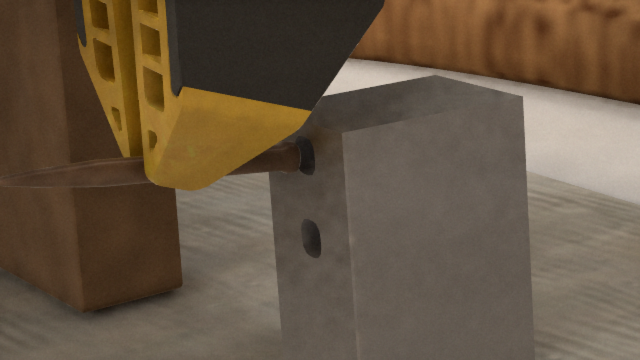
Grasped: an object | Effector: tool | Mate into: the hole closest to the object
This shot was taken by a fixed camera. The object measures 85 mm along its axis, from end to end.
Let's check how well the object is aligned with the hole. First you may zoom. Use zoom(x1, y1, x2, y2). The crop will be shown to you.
zoom(230, 110, 330, 210)
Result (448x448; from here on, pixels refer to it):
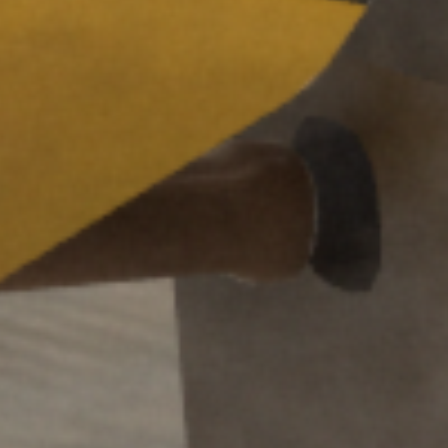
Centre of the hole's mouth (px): [336, 204]
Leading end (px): [291, 208]
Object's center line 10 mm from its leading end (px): [137, 221]
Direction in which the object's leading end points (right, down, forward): [0.87, -0.08, 0.48]
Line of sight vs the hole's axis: 62 deg
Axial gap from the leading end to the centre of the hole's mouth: 2 mm
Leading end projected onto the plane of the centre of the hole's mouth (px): [320, 202]
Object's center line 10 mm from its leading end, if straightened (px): [139, 239]
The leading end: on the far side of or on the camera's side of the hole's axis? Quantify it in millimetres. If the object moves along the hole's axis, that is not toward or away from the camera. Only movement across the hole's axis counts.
2 mm to the far side
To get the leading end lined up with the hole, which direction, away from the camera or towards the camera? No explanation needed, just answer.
Towards
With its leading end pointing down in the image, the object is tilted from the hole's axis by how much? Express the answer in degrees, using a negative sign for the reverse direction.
6
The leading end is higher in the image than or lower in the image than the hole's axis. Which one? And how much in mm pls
0 mm
